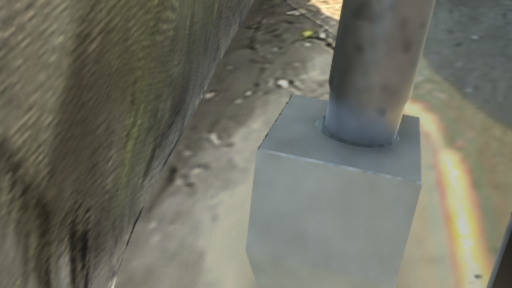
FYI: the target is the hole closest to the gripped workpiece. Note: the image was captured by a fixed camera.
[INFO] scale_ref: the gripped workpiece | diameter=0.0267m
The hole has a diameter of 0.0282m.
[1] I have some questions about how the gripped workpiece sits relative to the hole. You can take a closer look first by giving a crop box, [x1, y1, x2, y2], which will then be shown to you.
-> [280, 0, 510, 230]
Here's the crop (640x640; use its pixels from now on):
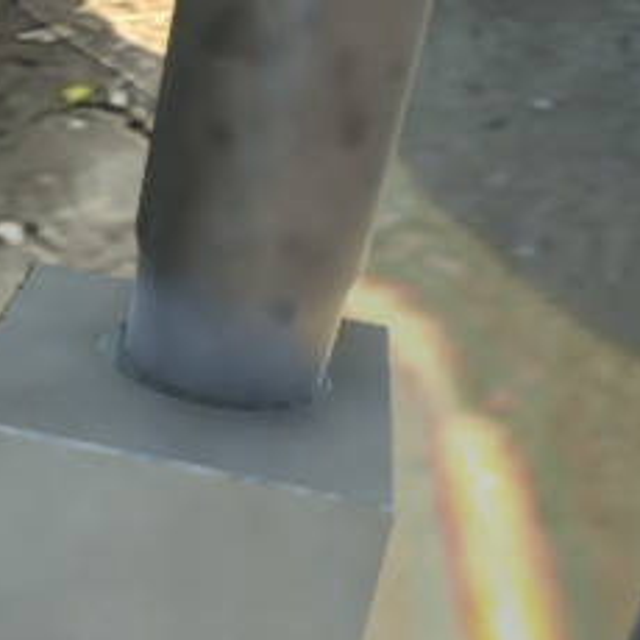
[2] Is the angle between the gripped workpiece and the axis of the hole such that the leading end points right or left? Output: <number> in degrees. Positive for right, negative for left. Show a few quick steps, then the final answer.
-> Leading end at (223, 357)
30 mm back along its center line: (275, 118)
If it were straight, that would be at (272, 116)
The difference has a component of 4.1 px right
At about 9.01 px/mm, that's 4.1 / 9.01 = 0.5 mm
Its rear end leans asin(0.5 / 30) = 1° that way, so its leading end points left
So: -1
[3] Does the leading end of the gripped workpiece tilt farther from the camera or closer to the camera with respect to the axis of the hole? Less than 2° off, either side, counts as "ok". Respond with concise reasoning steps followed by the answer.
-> If it were straight, the gripped workpiece would be seen about 68° from end-on
It's seen about 67° from end-on
Its rear end leans 68 - 67 = 1° closer to the camera, so its leading end points farther from the camera
So: ok
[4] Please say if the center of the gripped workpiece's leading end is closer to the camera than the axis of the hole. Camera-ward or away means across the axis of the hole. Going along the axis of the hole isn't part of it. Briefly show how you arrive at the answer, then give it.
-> Leading end at (223, 357), hole at (215, 360)
Gap along the axis ≈ 1.3 mm
Pushed straight in, it lands at (221, 367)
Its miss has a component of 5.7 px closer to the camera
Scale that way ≈ 3.12 px/mm
Offset = 5.7 / 3.12 = 1.8 mm
So: yes
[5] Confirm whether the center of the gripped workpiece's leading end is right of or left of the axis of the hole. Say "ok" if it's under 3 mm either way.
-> ok
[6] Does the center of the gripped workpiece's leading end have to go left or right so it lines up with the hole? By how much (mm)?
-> left, 1.0 mm
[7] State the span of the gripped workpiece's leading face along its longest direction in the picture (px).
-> 200 px
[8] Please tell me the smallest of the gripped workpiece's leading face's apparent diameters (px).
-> 78 px
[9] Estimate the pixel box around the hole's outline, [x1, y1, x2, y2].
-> [99, 315, 331, 411]
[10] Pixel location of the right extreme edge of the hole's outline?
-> (332, 381)
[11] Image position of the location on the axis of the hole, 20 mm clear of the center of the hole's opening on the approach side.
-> (245, 205)
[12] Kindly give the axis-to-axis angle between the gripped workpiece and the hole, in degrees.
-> 1°
